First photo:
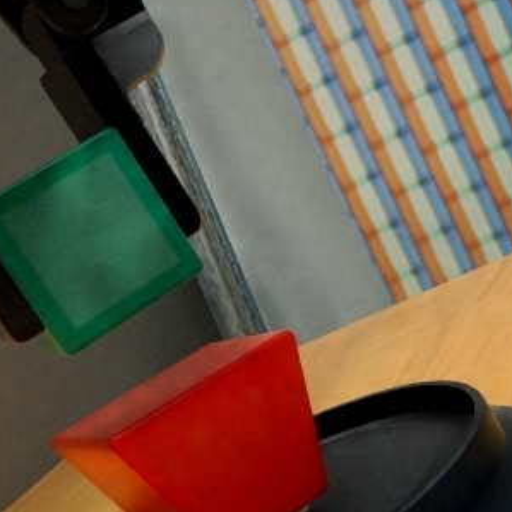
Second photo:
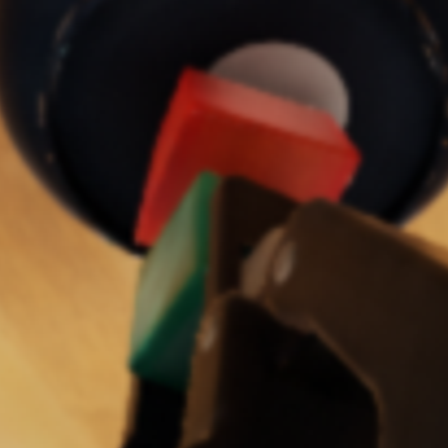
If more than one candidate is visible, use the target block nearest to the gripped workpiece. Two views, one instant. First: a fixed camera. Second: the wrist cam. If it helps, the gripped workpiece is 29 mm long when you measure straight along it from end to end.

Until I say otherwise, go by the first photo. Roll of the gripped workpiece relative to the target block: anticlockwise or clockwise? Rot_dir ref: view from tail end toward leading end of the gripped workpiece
clockwise
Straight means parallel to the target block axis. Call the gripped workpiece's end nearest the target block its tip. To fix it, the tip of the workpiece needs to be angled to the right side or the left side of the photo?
It needs to be angled to the left side.
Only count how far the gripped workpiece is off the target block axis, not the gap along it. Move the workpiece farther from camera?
Yes
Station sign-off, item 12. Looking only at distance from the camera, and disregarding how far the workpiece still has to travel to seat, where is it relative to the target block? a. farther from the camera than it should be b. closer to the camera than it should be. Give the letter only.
b
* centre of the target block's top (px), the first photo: [166, 384]
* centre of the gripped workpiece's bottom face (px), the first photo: [125, 313]
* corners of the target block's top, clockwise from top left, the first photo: [46, 440], [211, 341], [292, 326], [107, 440]
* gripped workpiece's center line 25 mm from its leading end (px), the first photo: [46, 196]
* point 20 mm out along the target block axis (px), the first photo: [113, 291]
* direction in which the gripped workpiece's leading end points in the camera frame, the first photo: [0.50, 0.83, 0.25]
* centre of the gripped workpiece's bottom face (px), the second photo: [229, 245]
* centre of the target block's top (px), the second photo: [243, 205]
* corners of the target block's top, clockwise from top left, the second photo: [189, 105], [363, 159], [289, 287], [132, 244]
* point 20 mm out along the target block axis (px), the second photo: [243, 269]
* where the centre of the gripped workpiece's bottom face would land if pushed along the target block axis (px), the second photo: [230, 196]
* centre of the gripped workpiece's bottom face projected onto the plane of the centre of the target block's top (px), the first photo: [167, 387]
